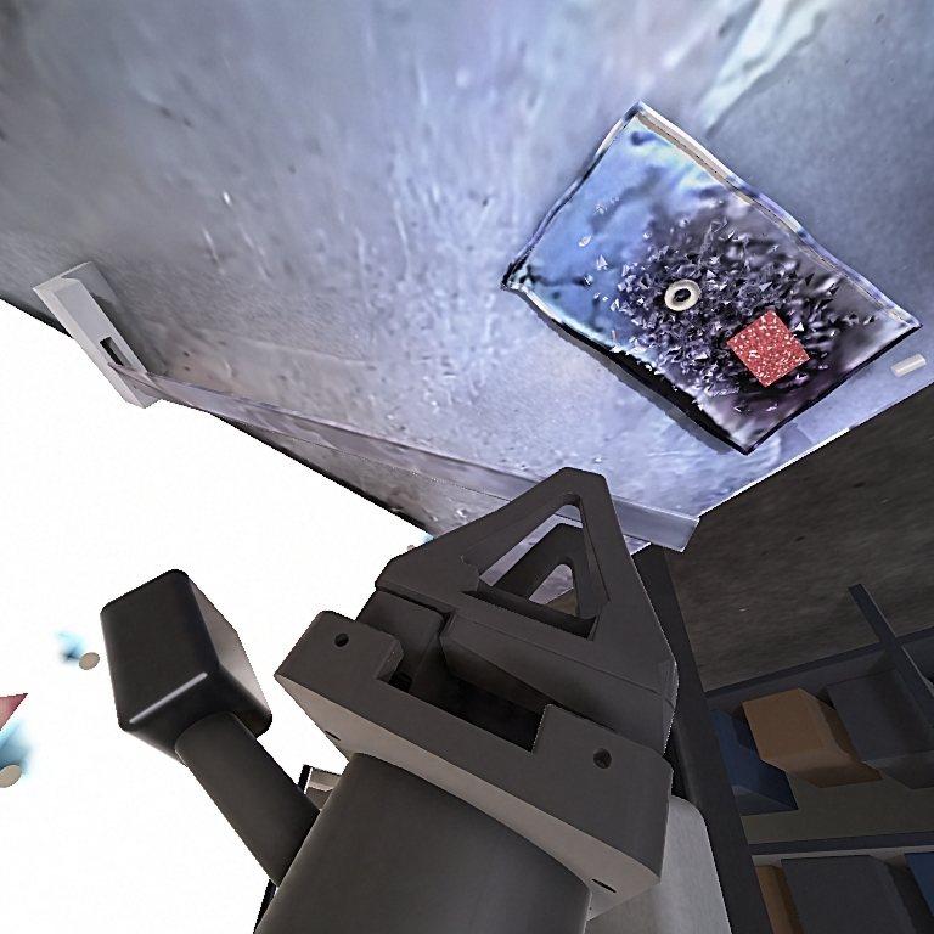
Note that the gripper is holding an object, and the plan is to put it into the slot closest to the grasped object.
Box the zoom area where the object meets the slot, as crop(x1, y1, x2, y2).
crop(100, 290, 290, 480)
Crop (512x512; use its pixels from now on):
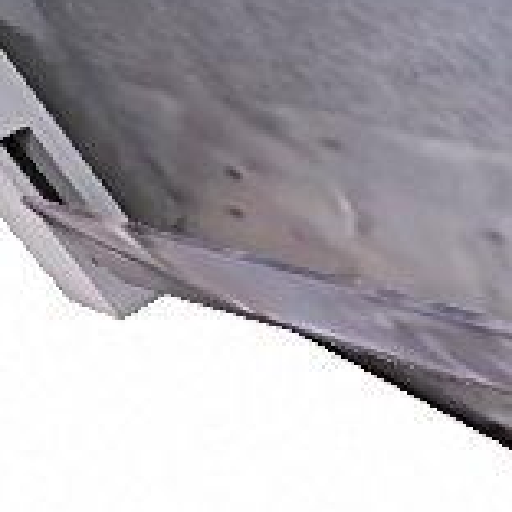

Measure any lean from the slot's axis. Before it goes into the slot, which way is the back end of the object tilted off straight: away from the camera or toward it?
The back end is tilted 9° away from the camera.

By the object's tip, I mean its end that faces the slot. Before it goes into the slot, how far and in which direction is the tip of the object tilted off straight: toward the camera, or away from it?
9° toward the camera

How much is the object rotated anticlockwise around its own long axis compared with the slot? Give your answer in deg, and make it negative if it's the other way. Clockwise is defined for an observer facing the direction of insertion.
16

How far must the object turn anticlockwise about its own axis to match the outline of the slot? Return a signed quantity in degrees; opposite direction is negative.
-16

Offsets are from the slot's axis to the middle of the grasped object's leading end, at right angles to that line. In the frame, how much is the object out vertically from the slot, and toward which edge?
8 mm, toward the bottom edge

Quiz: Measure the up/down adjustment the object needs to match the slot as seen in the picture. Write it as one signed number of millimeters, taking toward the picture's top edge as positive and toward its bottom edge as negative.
+8 mm
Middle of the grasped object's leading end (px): (75, 240)
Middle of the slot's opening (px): (64, 199)
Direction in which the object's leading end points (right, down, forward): [-0.90, -0.24, 0.37]
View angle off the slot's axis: 21°
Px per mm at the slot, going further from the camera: 5.5
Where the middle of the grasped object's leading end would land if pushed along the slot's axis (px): (55, 233)
